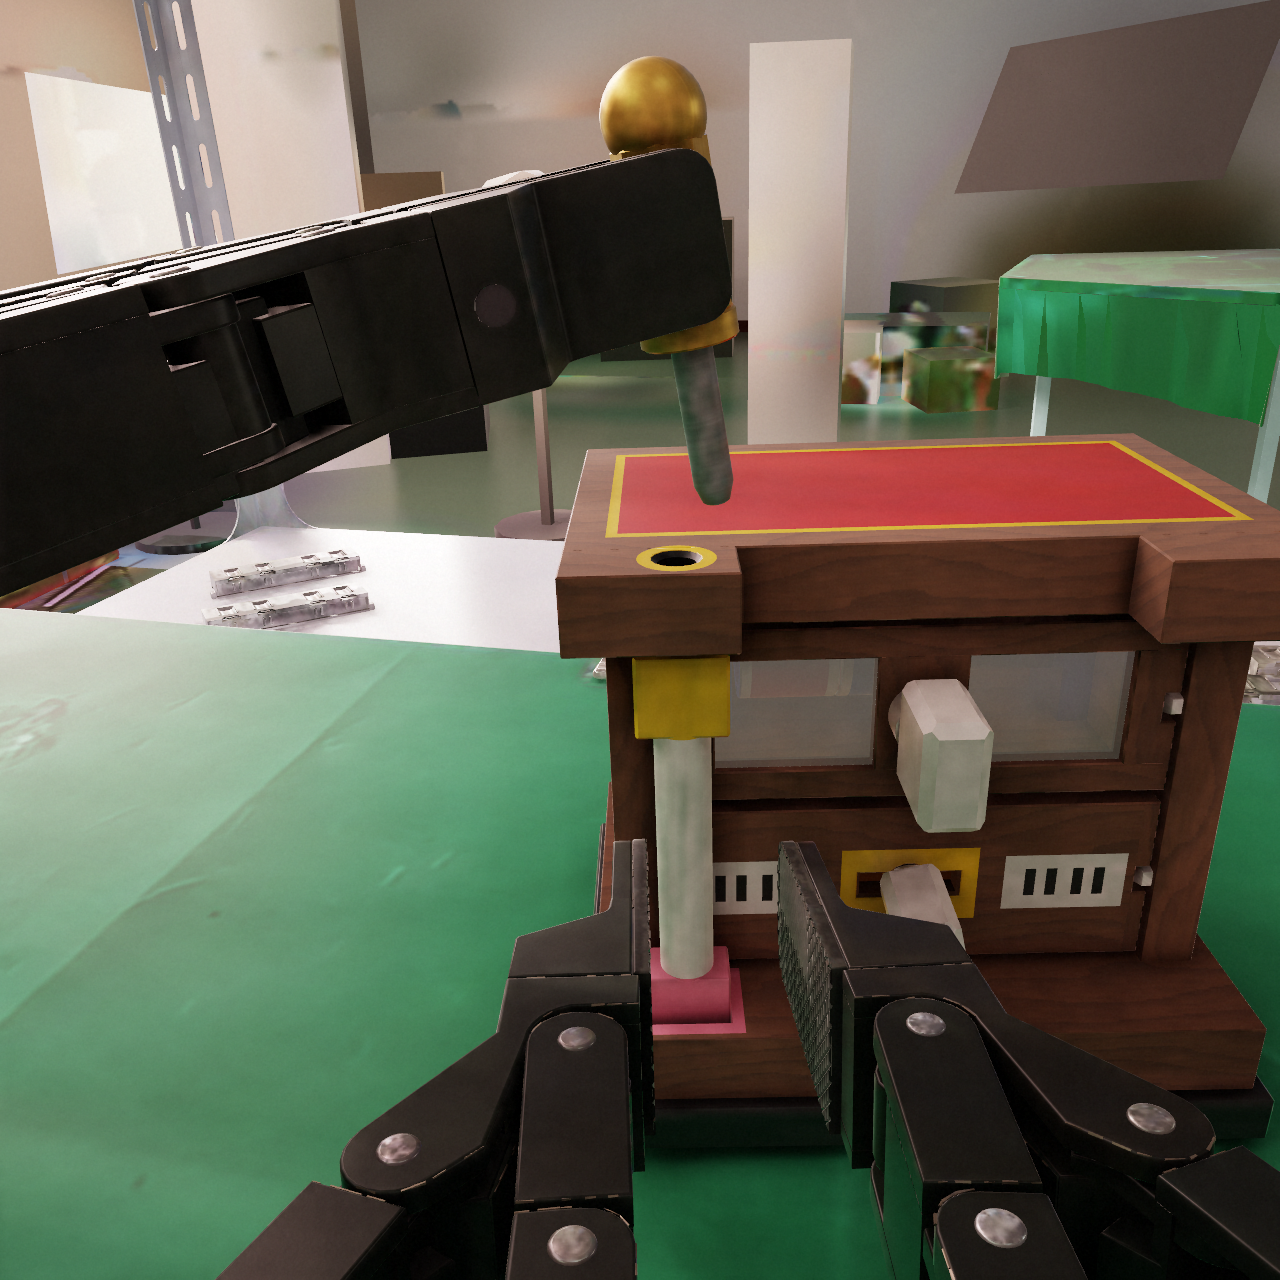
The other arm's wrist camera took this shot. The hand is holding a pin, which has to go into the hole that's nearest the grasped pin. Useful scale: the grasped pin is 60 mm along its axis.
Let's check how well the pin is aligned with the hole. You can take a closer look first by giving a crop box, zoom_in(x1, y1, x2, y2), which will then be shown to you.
zoom_in(550, 290, 890, 630)
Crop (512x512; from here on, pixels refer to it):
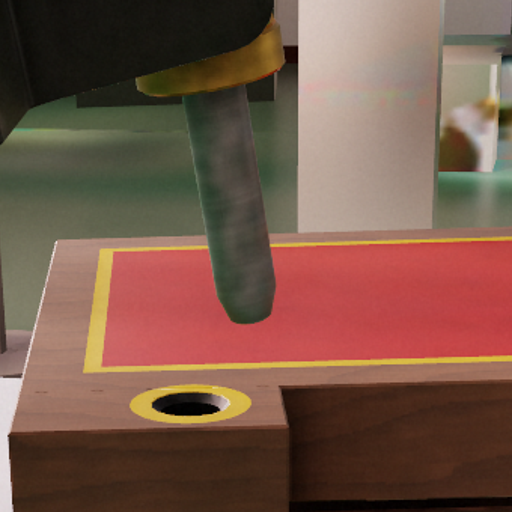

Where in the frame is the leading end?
(251, 318)

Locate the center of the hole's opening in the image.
(190, 403)

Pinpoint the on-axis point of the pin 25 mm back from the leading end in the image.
(209, 66)

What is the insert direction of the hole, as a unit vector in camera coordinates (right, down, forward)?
[0.03, 0.92, 0.39]

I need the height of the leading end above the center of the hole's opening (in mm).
11.6 mm

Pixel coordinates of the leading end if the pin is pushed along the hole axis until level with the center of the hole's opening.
(251, 428)

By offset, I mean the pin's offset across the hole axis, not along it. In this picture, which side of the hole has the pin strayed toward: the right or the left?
It has strayed toward the right.

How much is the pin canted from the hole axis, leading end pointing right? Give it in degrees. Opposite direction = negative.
8.6

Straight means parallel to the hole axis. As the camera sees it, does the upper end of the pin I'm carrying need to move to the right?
Yes

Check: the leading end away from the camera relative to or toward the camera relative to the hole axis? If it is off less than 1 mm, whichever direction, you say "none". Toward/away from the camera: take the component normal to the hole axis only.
Toward

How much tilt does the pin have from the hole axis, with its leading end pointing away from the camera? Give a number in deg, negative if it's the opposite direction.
3.3
